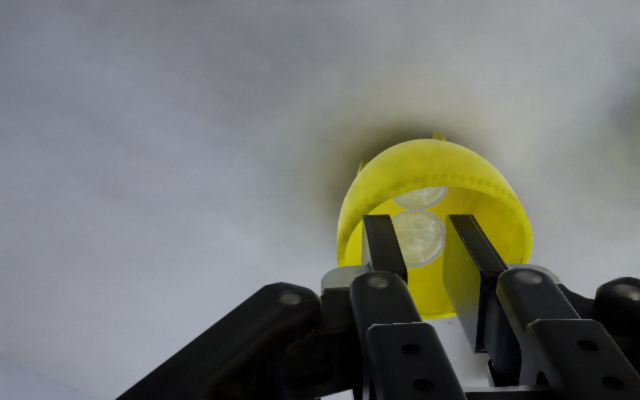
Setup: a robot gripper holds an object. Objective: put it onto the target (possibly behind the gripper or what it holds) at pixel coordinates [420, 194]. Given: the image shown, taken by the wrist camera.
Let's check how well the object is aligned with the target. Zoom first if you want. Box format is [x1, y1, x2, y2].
[320, 130, 480, 290]
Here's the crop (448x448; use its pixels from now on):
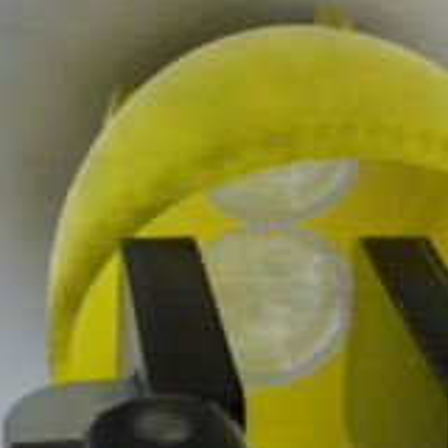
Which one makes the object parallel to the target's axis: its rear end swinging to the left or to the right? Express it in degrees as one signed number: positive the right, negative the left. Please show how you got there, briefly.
Leading end at (257, 289)
10 mm back along its center line: (272, 356)
If it were straight, that would be at (270, 358)
The difference has a component of 2.9 px to the right
At about 10.31 px/mm, that's 2.9 / 10.31 = 0.3 mm
Its rear end leans asin(0.3 / 10) = 2° that way, so its leading end points to the left
=> -2
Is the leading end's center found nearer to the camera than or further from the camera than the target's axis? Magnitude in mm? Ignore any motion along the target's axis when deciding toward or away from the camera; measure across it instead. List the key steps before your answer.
Leading end at (257, 289), target at (281, 180)
Gap along the axis ≈ 25.5 mm
Pushed straight on, it lands at (228, 140)
Its miss has a component of 50.4 px nearer to the camera
Scale that way ≈ 6.77 px/mm
Offset = 50.4 / 6.77 = 7.4 mm
=> nearer, 7.4 mm
